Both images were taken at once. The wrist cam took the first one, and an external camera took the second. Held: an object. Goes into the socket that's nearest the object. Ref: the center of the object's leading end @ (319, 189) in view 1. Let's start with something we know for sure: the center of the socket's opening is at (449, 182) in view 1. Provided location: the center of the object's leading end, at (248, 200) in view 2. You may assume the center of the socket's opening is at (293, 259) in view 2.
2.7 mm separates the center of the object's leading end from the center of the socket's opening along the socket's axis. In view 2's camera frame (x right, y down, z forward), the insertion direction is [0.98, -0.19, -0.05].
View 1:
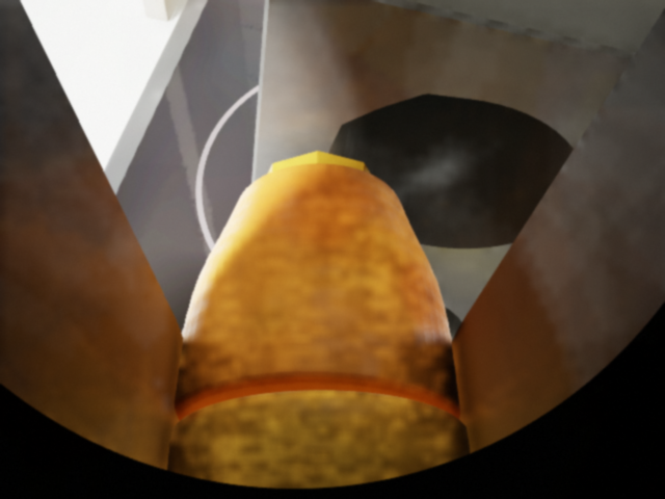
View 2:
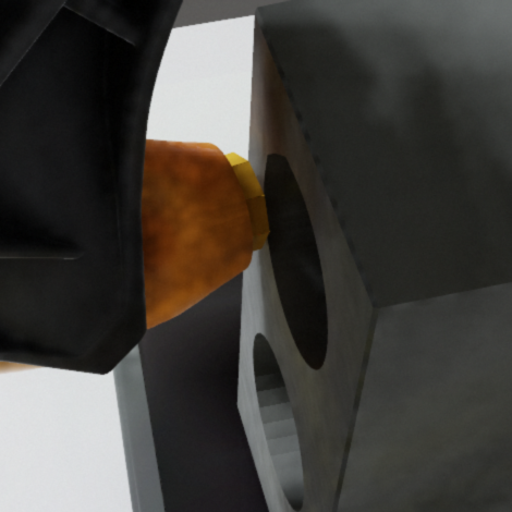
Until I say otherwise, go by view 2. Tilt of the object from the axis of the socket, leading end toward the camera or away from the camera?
Away
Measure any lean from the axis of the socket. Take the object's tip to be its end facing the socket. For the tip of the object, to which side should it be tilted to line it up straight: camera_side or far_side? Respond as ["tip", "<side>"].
["tip", "camera_side"]
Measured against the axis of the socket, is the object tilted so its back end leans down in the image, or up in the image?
Down
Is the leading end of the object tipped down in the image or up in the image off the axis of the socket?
Up
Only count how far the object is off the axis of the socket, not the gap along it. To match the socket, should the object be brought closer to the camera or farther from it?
Closer
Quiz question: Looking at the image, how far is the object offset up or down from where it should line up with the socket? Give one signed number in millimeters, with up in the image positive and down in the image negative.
+12.1 mm
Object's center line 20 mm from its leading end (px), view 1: (316, 303)
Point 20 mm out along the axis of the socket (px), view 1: (437, 300)
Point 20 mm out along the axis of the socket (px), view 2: (179, 282)
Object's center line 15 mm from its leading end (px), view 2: (172, 221)
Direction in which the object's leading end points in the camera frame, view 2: [0.96, -0.27, 0.09]
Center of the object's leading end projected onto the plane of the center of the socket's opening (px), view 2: (262, 197)
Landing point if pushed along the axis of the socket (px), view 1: (322, 174)
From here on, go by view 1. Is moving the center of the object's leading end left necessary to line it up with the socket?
No
